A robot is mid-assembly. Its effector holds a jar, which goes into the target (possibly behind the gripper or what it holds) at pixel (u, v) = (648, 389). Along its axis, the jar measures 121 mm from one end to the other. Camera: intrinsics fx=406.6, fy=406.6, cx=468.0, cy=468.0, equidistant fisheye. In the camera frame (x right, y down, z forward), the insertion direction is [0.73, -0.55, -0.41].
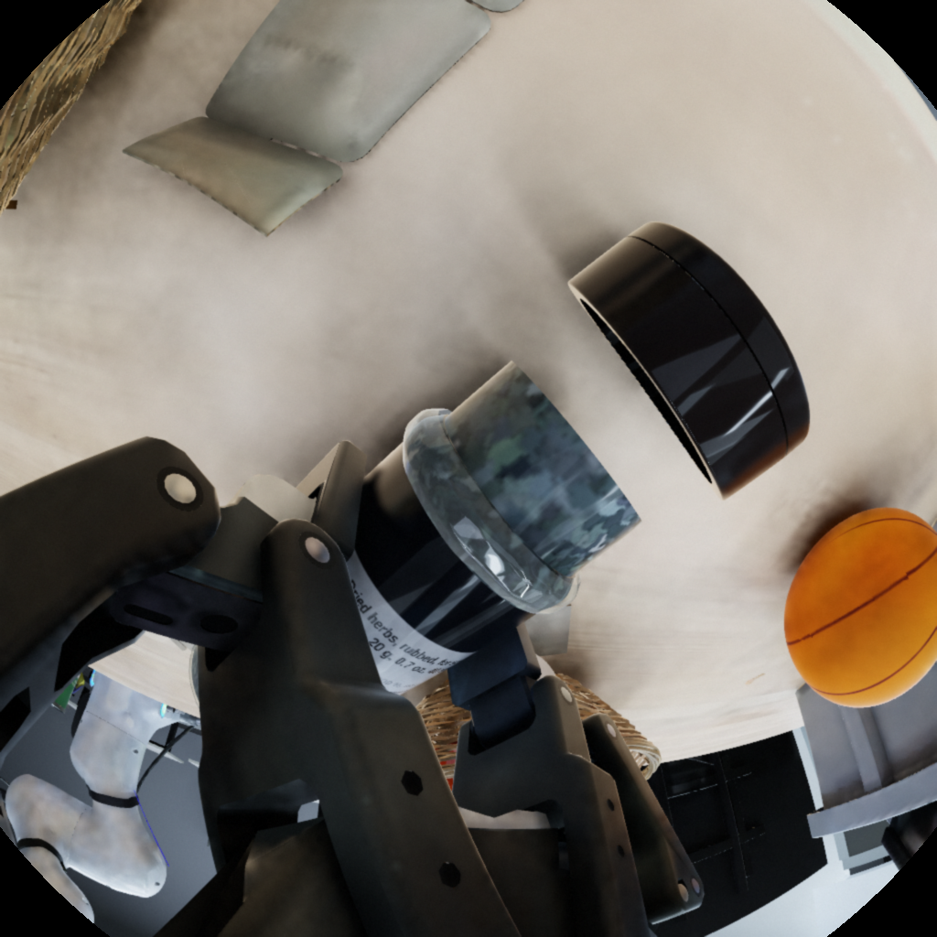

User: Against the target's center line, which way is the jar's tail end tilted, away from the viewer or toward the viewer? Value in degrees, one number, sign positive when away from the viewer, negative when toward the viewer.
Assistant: -11
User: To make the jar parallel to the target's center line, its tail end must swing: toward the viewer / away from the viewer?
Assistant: Away
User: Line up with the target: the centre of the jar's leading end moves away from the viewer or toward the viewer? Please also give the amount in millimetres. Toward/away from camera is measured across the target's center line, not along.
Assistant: Can't tell exactly from this view: probably between 15 mm toward and 2 mm away. I'd look again from closer, or from another side.
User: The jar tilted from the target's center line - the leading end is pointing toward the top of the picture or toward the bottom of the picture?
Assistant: Up
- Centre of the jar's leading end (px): (578, 440)
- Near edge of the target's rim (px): (654, 384)
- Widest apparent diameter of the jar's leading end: 207 px
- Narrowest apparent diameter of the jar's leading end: 8 px
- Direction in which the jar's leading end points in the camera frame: [0.75, -0.63, -0.22]
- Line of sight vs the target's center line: 87°
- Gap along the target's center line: 17 mm
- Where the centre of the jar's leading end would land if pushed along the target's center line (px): (648, 389)
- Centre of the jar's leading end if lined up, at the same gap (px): (576, 441)
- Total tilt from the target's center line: 12°
